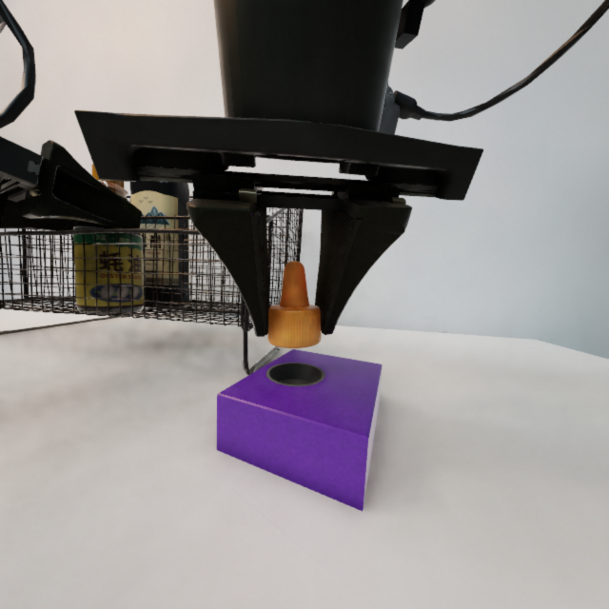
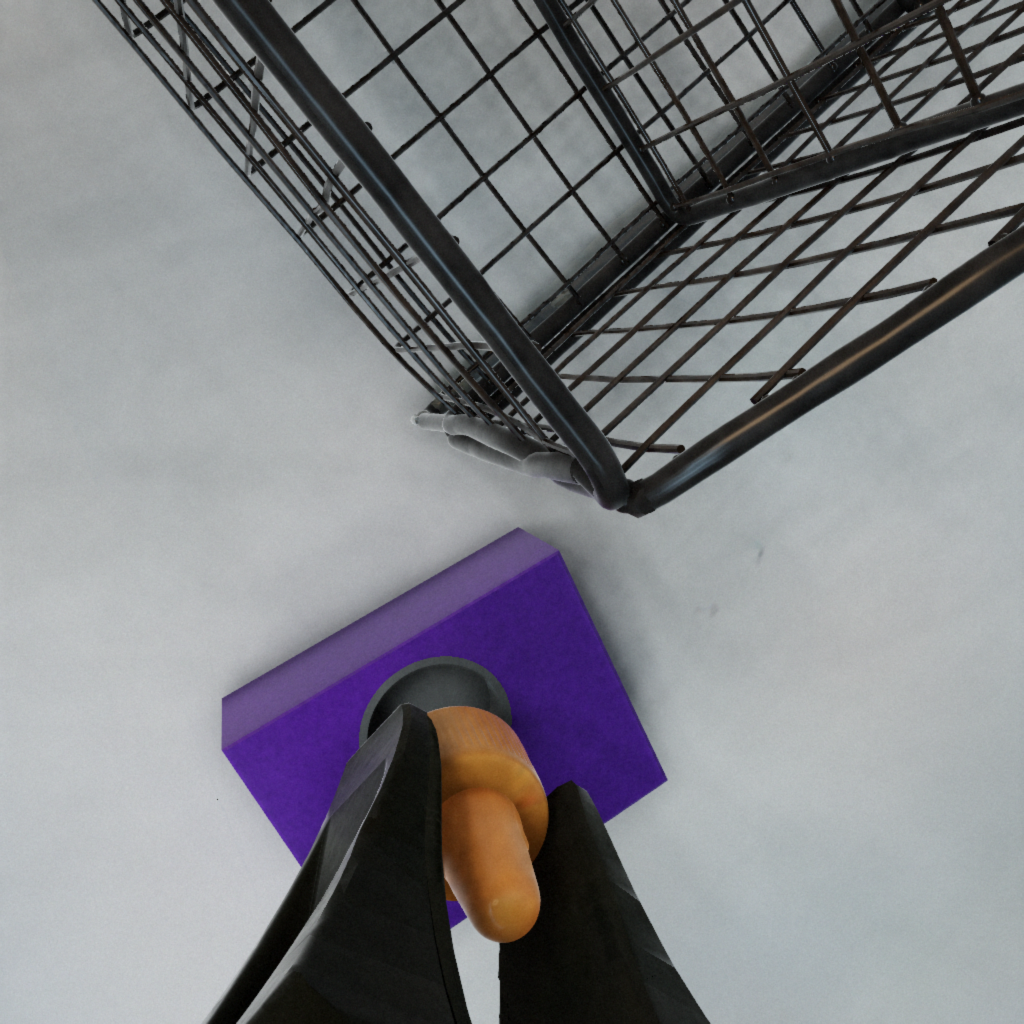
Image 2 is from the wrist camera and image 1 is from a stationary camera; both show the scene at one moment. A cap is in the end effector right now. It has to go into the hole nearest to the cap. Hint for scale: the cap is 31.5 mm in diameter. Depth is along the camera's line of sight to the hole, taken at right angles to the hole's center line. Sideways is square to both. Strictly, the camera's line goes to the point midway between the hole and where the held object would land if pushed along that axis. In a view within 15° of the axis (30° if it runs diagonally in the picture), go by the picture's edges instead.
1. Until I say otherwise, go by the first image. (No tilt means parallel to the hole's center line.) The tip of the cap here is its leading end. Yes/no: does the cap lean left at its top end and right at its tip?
yes
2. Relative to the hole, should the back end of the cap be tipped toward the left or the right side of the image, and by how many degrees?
Toward the right side, 3 degrees
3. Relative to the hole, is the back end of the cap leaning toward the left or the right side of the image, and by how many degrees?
Toward the left side, 3 degrees
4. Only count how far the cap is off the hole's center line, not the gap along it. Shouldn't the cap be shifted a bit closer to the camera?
No
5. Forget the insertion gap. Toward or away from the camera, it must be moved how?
Away from the camera
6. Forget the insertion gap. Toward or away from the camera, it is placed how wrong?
Too much toward the camera
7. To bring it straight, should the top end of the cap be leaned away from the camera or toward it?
Lean it 2 degrees away from the camera.
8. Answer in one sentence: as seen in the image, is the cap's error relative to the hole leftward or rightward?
Its error is leftward.
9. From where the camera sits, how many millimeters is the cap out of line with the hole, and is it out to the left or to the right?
2 mm, to the left
